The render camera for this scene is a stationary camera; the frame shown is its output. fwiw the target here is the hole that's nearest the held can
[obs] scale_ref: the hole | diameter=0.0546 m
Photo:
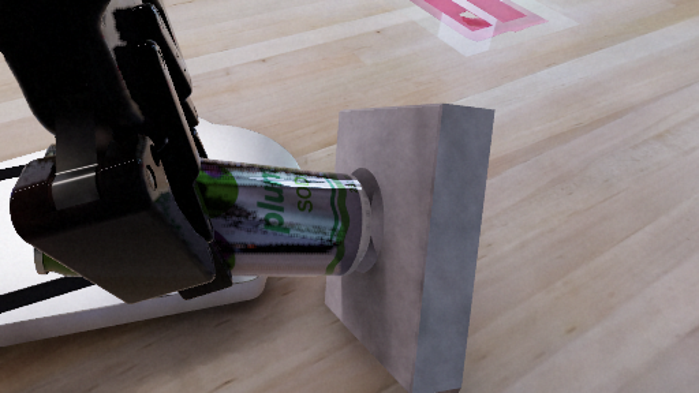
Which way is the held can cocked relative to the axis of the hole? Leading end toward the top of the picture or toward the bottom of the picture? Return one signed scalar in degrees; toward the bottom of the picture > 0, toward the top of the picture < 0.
3

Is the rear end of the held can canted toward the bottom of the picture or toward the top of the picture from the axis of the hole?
Up
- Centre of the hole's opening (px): [359, 219]
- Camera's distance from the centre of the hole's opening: 23.5 cm
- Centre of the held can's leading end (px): [351, 224]
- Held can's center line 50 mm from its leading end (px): [258, 220]
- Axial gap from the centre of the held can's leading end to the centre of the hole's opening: 3 mm
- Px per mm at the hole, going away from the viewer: 0.8

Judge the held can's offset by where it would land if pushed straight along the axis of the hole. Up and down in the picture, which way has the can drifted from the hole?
Down
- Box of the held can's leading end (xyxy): [333, 181, 373, 268]
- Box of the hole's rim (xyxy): [339, 168, 384, 272]

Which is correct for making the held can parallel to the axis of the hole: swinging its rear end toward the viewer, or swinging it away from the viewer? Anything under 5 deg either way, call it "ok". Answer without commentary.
ok

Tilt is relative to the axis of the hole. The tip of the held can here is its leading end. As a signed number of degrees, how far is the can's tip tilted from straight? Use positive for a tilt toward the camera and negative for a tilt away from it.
-3°
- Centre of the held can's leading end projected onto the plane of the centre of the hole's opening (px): [357, 224]
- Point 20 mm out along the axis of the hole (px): [323, 219]
